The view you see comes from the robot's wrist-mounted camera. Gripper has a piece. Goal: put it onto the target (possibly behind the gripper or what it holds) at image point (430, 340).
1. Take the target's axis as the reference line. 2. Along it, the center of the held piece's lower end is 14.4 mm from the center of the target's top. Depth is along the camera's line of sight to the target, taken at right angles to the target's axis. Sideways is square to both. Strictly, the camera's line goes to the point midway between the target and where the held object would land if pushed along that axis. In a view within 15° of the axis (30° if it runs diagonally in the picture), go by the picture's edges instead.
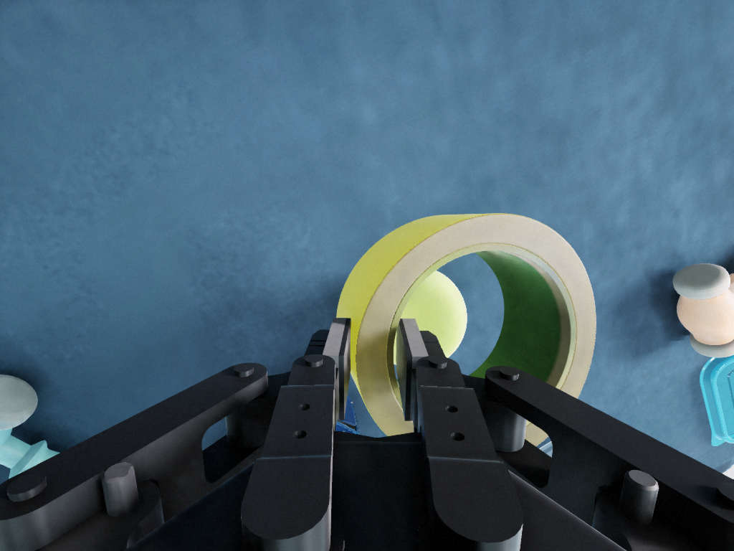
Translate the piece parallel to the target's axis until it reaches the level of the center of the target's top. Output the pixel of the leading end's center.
(428, 305)
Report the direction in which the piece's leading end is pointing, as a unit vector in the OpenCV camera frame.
[-0.22, -0.14, 0.97]
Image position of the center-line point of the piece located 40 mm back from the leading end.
(475, 339)
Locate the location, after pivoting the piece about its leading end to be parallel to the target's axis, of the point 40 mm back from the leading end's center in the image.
(469, 355)
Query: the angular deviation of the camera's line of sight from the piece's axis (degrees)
27°
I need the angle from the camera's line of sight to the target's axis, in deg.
33°
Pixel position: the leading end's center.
(437, 316)
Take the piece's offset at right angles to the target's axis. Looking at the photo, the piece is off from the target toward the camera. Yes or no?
Yes
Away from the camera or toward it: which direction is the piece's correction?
Away from the camera.
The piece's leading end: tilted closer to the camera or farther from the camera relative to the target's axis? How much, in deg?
Farther, 6°
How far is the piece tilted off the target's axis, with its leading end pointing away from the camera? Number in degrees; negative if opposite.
+6
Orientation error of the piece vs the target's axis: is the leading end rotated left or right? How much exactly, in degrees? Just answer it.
Left, 8°
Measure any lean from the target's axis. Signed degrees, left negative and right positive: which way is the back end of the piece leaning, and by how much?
+8°
